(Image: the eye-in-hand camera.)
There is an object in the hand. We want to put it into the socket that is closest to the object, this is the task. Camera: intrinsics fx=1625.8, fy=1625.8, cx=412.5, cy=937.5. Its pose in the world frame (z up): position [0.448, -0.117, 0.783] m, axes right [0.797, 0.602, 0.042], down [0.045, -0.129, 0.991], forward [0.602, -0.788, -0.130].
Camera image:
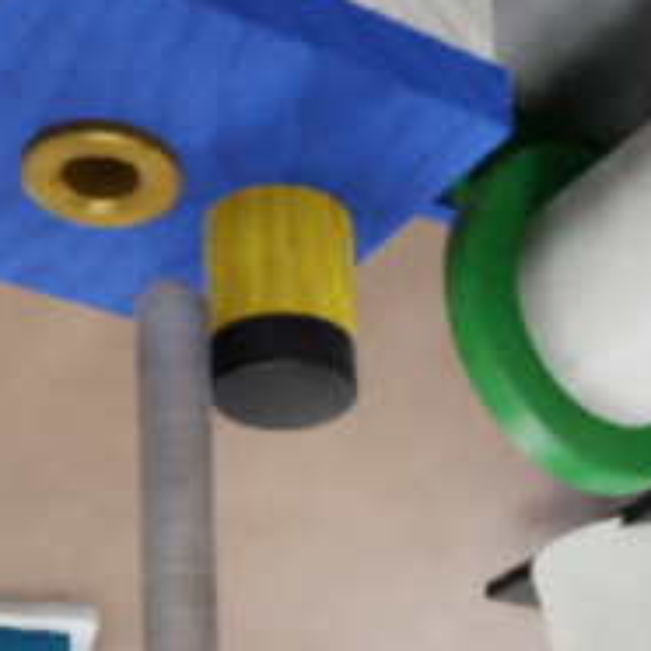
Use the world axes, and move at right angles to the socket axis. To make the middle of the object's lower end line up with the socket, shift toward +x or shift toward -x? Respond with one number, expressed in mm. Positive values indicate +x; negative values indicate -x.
-8.0

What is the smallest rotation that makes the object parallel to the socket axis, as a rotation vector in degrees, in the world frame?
[2, 1, 0]

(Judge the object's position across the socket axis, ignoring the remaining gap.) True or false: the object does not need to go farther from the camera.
True

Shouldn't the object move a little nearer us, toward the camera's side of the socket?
Yes

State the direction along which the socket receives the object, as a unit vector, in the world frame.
[0.00, 0.00, -1.00]

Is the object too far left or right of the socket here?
right

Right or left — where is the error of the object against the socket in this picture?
Right

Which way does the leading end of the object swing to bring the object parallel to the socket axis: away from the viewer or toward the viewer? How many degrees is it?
Toward, 2°

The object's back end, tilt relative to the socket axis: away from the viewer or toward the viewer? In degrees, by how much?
Toward, 2°

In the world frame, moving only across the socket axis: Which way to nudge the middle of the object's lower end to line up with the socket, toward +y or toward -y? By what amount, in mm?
-y, 0.5 mm

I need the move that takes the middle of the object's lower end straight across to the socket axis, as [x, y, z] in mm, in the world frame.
[-8.0, -0.5, 0.0]

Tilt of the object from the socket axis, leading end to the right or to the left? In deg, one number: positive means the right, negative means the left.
0

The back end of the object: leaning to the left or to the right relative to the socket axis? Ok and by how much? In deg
0°
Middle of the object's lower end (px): x=171, y=289
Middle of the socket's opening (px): x=100, y=185
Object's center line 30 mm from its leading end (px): x=178, y=548
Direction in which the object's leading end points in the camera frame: [-0.05, -0.98, 0.17]
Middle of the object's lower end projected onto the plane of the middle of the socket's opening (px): x=169, y=206
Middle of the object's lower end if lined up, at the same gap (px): x=102, y=270
